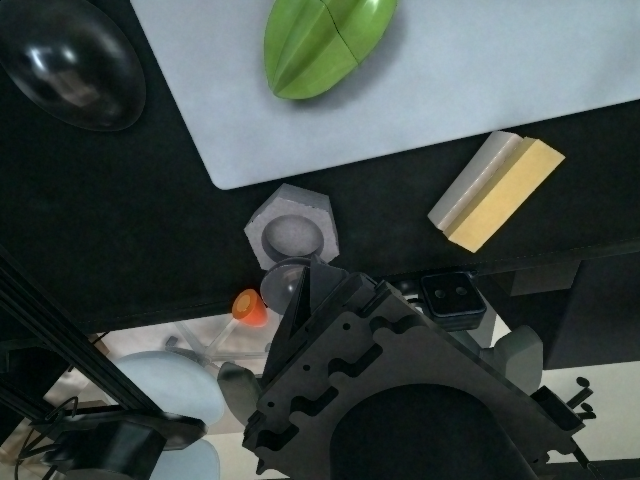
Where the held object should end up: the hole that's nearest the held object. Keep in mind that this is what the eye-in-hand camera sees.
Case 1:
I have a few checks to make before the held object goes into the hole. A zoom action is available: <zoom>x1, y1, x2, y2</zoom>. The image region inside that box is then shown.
<zoom>190, 180, 360, 350</zoom>
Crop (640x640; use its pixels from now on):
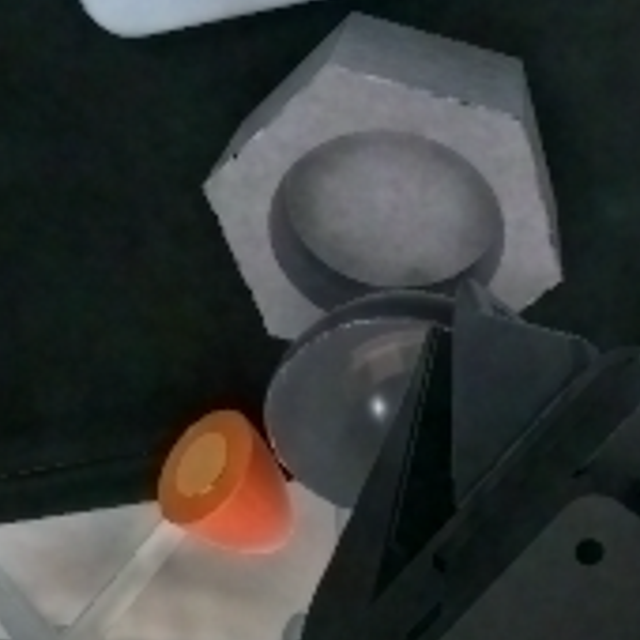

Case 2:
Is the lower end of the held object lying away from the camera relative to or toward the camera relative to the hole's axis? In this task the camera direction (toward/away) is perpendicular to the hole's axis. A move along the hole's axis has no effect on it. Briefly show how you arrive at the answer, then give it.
Leading end at [417, 338], hole at [386, 235]
Gap along the axis ≈ 7.8 mm
Pushed straight in, it lands at [420, 316]
Its miss has a component of 73.7 px away from the camera
Scale that way ≈ 3.94 px/mm
Offset = 73.7 / 3.94 = 18.7 mm
Answer: away

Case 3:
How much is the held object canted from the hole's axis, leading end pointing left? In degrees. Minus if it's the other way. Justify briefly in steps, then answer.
Leading end at [417, 338]
10 mm back along its center line: [412, 370]
If it were straight, that would be at [412, 369]
The difference has a component of 0.1 px left
At about 5.03 px/mm, that's 0.1 / 5.03 = 0.0 mm
Its rear end leans asin(0.0 / 10) = 0° that way
Answer: 0

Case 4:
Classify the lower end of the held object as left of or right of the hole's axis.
right
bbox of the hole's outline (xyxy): [268, 130, 504, 328]
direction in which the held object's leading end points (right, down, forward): [0.03, -0.53, 0.85]
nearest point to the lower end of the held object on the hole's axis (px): [382, 256]
